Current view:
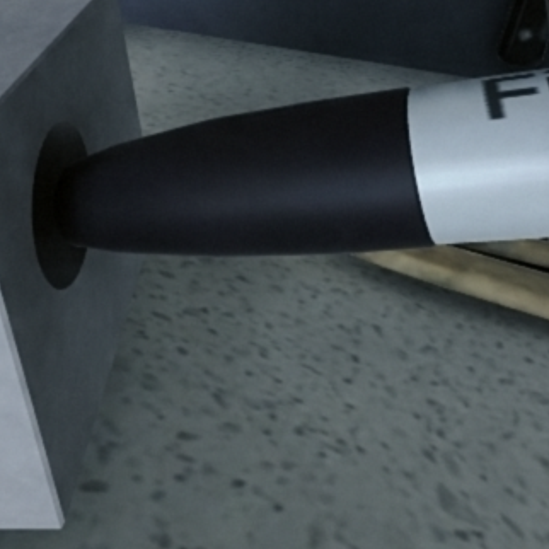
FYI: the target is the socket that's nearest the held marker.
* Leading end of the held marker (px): (77, 202)
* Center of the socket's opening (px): (65, 201)
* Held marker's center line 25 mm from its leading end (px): (229, 185)
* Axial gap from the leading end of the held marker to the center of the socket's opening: 2 mm
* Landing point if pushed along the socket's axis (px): (65, 203)
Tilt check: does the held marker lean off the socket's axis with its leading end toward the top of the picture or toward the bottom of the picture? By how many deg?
2.5 degrees down
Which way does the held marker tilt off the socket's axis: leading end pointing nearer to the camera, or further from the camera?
Further
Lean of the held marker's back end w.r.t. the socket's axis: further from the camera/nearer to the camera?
Nearer
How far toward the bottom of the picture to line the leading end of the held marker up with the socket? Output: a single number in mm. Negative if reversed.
0
